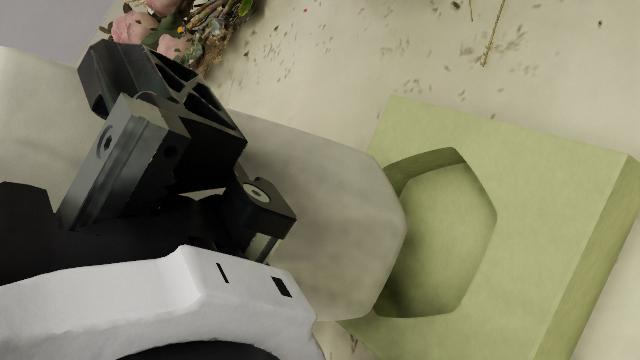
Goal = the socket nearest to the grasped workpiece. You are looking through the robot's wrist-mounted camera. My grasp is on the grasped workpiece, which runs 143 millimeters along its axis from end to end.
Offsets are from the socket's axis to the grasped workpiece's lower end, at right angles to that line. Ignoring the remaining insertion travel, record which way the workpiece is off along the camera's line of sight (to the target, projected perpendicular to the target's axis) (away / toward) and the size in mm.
Away, 22.2 mm
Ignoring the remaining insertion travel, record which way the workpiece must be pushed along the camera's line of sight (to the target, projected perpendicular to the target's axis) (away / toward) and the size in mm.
Toward, 22.2 mm
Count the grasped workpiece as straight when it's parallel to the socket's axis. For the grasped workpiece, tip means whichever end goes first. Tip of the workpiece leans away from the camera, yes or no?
Yes
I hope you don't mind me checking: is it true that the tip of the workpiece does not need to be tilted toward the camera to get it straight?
No
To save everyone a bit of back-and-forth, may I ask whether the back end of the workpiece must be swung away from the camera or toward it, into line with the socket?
Away
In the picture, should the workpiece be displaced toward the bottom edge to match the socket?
No
